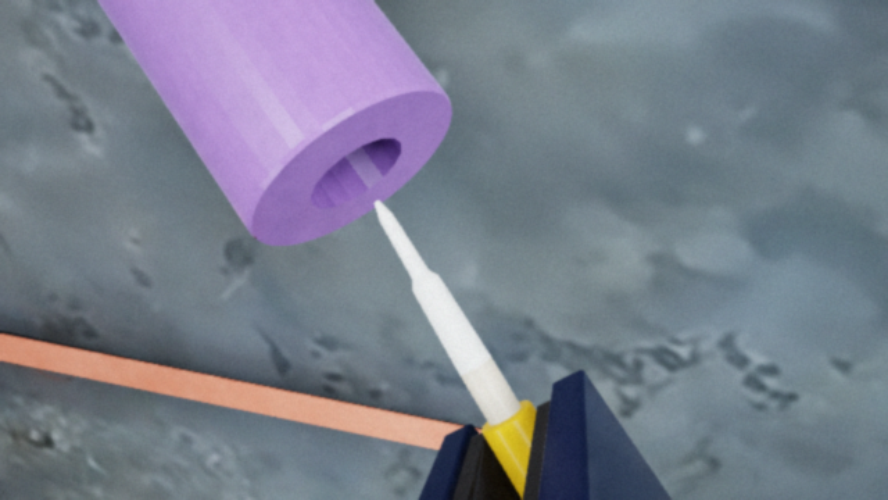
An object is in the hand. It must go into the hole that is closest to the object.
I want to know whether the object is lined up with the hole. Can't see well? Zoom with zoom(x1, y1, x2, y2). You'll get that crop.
zoom(190, 0, 620, 430)
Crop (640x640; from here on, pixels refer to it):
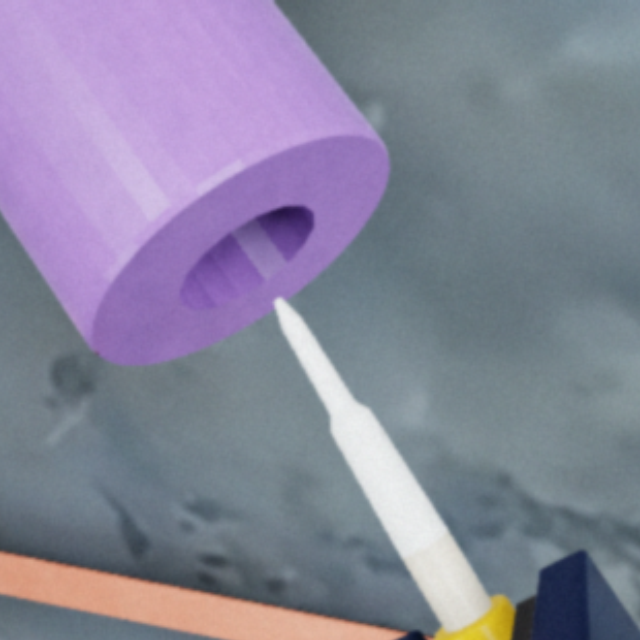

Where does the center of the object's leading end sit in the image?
(277, 299)

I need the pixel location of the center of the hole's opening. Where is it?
(248, 259)

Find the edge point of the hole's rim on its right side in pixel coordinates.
(314, 212)

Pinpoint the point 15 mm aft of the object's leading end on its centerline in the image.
(387, 481)

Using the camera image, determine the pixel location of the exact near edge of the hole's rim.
(229, 232)

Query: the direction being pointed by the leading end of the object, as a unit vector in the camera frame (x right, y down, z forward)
[-0.52, -0.86, 0.03]

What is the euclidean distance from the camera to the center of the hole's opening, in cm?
7.3 cm

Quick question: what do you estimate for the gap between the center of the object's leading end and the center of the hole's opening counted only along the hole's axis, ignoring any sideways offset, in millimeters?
5.0

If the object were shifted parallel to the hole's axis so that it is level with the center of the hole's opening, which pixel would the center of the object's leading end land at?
(238, 245)

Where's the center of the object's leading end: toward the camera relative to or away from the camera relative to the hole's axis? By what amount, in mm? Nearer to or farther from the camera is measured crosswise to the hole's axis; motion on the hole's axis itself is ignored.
3.1 mm toward

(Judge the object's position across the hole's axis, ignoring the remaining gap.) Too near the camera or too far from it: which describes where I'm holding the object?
Too near the camera.

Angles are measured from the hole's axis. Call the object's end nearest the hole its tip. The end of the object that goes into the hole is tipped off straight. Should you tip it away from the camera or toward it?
away

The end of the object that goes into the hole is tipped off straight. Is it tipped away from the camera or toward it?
toward

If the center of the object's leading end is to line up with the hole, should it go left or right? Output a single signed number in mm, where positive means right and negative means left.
0.0

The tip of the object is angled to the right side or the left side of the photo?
It is angled to the right side.

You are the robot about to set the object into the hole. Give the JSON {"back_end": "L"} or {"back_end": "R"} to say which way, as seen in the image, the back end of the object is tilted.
{"back_end": "L"}
